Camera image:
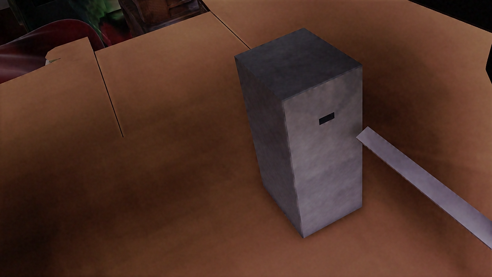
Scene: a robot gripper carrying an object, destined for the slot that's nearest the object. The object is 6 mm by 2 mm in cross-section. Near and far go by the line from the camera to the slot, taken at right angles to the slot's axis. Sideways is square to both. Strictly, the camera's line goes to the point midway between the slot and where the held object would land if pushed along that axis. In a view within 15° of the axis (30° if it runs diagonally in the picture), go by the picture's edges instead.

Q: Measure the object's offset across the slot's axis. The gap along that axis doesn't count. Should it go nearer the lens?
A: Yes

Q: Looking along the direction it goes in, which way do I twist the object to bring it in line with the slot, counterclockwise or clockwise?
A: Twist it 24.8° clockwise.

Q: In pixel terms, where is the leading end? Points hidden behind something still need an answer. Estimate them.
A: [362, 133]

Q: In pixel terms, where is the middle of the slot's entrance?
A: [326, 118]

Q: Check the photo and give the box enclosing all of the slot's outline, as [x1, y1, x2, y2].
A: [318, 111, 334, 125]

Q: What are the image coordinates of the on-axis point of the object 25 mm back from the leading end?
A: [412, 172]

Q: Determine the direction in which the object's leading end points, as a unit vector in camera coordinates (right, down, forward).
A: [-0.46, -0.53, 0.71]

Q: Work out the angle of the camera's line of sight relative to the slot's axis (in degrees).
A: 48.7°

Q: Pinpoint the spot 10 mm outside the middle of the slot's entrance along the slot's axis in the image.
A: [341, 131]

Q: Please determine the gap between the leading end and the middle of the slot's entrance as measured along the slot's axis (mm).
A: 15.6 mm

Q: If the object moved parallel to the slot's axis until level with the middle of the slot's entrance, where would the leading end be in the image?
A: [338, 112]
